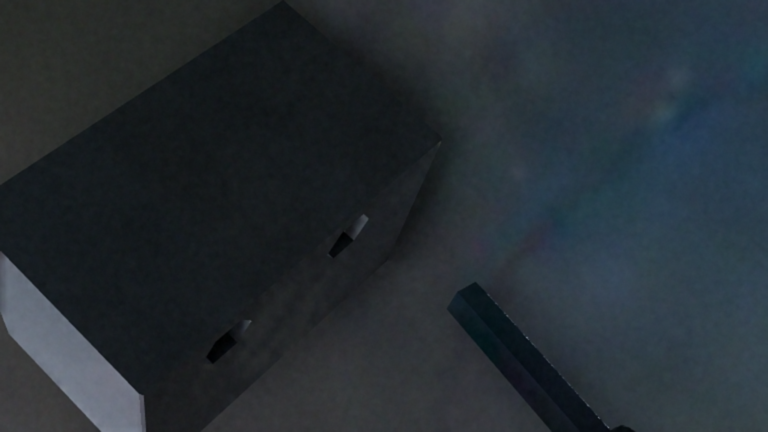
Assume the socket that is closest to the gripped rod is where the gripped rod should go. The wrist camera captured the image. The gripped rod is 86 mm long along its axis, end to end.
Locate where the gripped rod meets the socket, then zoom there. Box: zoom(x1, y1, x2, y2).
zoom(270, 22, 680, 432)
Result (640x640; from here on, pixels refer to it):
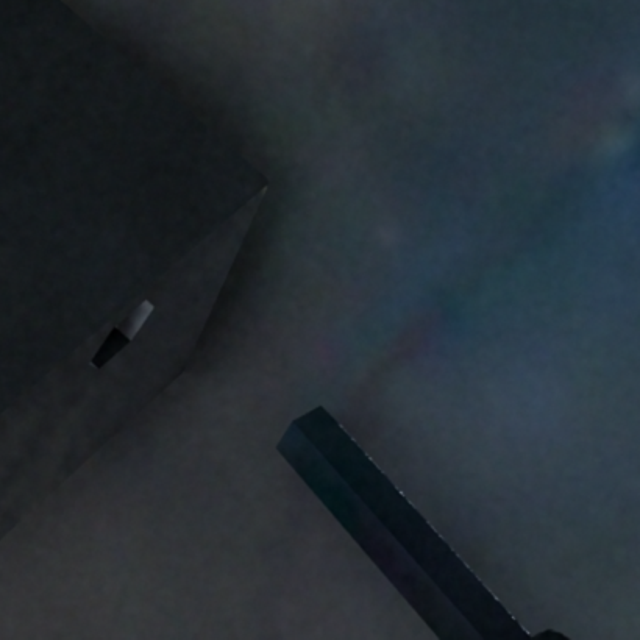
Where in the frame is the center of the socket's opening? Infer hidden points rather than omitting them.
[122, 335]
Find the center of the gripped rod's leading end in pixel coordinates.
[304, 431]
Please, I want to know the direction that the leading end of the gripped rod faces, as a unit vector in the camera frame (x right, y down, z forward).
[-0.56, -0.64, 0.53]
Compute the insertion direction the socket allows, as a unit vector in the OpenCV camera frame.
[-0.73, -0.66, 0.20]
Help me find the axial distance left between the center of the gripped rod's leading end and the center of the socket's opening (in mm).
22.1
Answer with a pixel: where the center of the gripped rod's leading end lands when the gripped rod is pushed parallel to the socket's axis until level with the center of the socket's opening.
[160, 301]
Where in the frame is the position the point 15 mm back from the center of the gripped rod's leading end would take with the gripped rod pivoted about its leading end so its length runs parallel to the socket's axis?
[406, 524]
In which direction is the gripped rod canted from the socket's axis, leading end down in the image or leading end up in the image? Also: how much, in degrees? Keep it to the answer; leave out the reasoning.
6° up
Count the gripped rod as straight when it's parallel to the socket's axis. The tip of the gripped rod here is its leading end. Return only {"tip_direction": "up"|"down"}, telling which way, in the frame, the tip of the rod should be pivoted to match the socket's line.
{"tip_direction": "down"}
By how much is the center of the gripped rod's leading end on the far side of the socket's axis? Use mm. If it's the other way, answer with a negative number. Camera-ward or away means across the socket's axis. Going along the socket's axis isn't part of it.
3.3
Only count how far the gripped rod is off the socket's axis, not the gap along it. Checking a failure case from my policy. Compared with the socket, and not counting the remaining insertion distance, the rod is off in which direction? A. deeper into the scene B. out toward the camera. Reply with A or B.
A
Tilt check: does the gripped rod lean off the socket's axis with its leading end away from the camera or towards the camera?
away
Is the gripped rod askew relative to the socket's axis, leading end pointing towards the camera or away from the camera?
away
